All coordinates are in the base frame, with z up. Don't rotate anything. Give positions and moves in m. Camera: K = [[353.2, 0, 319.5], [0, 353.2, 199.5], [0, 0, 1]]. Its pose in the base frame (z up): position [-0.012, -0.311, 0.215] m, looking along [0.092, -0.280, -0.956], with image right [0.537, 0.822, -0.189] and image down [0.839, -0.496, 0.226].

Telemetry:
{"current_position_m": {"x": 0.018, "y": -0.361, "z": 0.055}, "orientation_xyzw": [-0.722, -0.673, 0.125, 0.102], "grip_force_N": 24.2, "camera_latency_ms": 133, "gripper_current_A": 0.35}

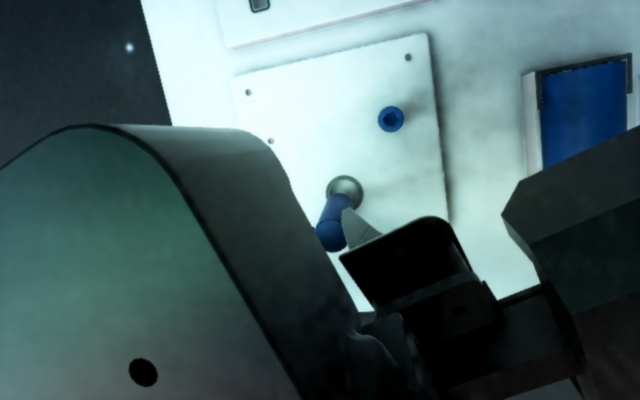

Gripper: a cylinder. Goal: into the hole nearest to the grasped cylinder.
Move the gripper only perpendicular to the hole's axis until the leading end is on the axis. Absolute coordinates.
{"x": 0.014, "y": -0.355, "z": 0.055}
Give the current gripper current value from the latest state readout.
0.35 A
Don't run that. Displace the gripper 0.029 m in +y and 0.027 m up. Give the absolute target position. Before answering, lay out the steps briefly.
Now at {"x": 0.018, "y": -0.361, "z": 0.055}
Move by {"x": 0.000, "y": 0.029, "z": 0.027}
x: 0.018 + 0.000 = 0.018
y: -0.361 + 0.029 = -0.332
z: 0.055 + 0.027 = 0.082
=> {"x": 0.018, "y": -0.332, "z": 0.082}
